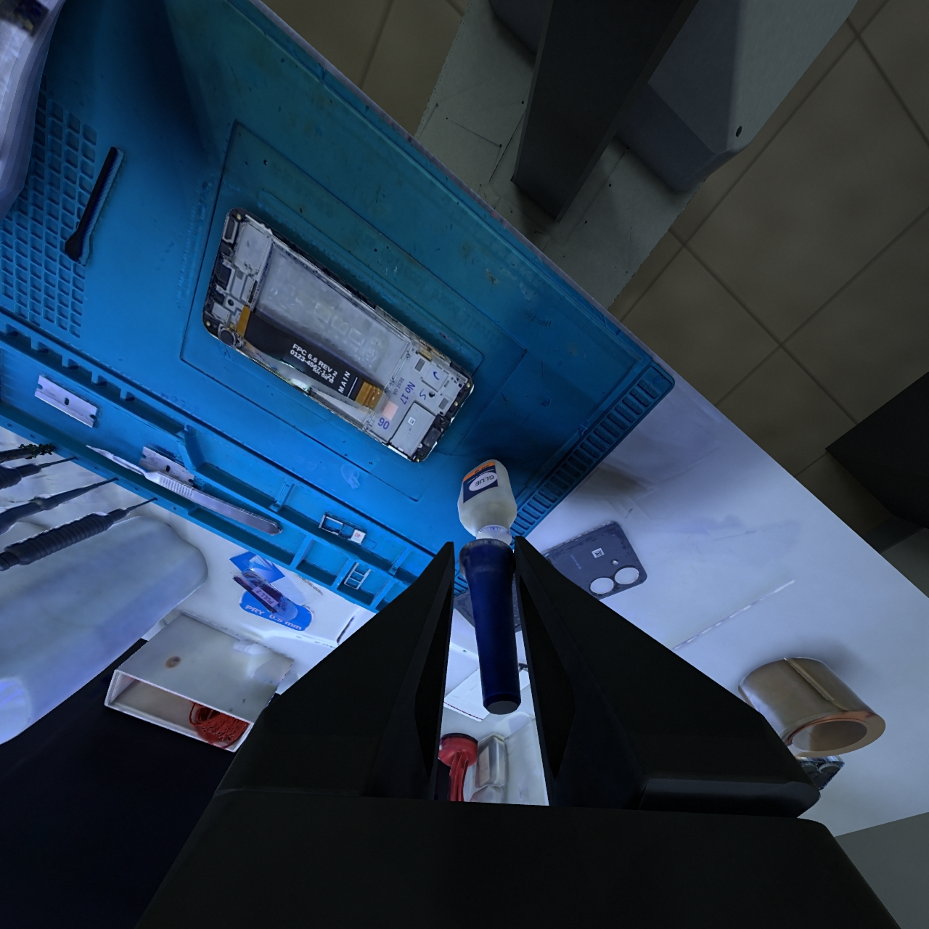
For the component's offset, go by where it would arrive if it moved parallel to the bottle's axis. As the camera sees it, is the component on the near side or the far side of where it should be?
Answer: the near side

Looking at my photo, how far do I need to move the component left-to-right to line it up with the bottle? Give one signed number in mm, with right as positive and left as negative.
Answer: +3.9 mm

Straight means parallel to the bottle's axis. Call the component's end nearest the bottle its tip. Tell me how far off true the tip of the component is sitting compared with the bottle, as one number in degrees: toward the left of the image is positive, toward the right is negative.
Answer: 3°

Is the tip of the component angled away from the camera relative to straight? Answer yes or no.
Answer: no
